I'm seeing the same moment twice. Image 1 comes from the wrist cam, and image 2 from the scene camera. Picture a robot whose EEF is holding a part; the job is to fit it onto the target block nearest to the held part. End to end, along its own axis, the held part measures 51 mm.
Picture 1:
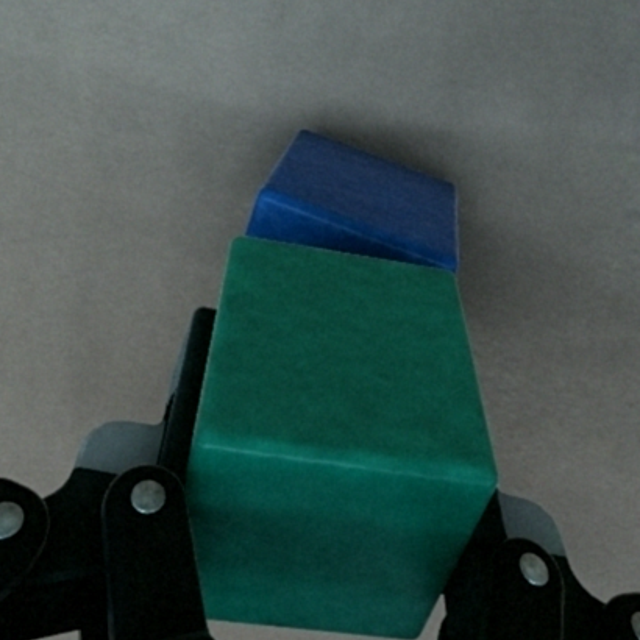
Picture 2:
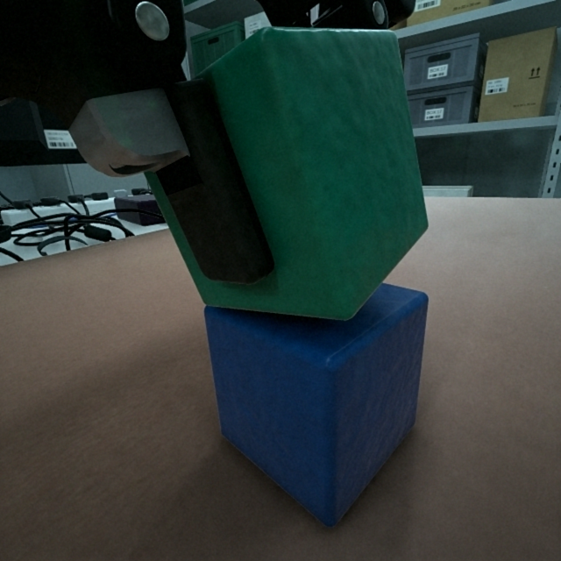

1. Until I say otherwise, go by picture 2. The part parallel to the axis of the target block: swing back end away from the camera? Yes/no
yes
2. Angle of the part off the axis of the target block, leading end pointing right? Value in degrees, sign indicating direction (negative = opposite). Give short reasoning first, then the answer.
Leading end at (316, 269)
50 mm back along its center line: (257, 81)
If it were straight, that would be at (313, 70)
The difference has a component of 54.9 px left
At about 4.2 px/mm, that's 54.9 / 4.2 = 13.1 mm
Its back end leans asin(13.1 / 50) = 15° that way, so its leading end points right
=> 15
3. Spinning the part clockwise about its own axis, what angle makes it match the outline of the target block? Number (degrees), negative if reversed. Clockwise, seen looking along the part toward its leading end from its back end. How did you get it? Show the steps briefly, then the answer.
Across its leading end, its midline runs from (257, 270) to (399, 268)
Matched to the target block, that would run from (262, 267) to (395, 272)
So it's rolled about 5° counterclockwise
=> 5
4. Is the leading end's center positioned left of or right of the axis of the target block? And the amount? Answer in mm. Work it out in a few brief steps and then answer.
Leading end at (316, 269), target block at (315, 297)
Gap along the axis ≈ 9.1 mm
Pushed straight on, it lands at (316, 298)
Its miss has a component of 0.7 px right
Scale that way ≈ 3.35 px/mm
Offset = 0.7 / 3.35 = 0.2 mm
=> 0.2 mm right
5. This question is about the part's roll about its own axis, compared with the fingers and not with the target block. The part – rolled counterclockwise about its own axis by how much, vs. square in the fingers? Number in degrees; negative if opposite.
6
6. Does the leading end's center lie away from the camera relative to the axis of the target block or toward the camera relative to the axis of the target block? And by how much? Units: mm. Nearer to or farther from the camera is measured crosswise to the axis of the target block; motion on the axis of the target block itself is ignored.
0.6 mm toward
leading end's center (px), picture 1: (323, 331)
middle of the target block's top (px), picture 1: (327, 311)
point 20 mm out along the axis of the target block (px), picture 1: (312, 361)
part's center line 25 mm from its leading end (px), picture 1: (321, 425)
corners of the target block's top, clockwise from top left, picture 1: (259, 189), (460, 264), (390, 426), (204, 355)
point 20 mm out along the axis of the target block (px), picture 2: (314, 231)
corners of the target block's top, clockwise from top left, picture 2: (200, 303), (308, 263), (430, 291), (331, 364)
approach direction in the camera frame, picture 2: [0.05, 0.94, 0.34]
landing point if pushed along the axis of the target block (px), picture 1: (329, 310)
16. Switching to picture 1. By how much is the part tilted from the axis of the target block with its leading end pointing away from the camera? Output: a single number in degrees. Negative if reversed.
-11
